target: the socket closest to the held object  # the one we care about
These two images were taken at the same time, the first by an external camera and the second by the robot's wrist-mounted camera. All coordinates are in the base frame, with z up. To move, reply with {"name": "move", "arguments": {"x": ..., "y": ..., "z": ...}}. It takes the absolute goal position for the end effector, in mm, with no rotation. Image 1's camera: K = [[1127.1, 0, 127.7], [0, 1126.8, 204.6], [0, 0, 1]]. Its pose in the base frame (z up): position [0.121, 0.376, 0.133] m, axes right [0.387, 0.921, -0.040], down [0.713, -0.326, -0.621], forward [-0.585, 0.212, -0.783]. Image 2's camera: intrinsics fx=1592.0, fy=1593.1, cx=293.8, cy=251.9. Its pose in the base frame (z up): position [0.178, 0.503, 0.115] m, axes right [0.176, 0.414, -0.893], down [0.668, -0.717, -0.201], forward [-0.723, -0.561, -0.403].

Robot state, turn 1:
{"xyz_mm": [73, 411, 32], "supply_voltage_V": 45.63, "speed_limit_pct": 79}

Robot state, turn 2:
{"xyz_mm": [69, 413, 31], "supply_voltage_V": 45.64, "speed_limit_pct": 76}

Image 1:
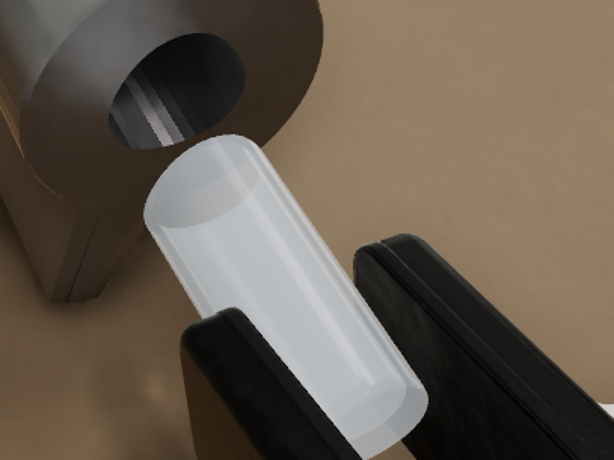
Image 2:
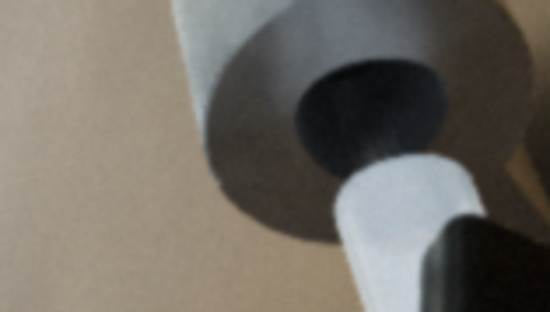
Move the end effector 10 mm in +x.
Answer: {"name": "move", "arguments": {"x": 79, "y": 413, "z": 31}}
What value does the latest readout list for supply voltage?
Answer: 45.64 V
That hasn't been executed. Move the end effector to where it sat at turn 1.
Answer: {"name": "move", "arguments": {"x": 73, "y": 411, "z": 32}}
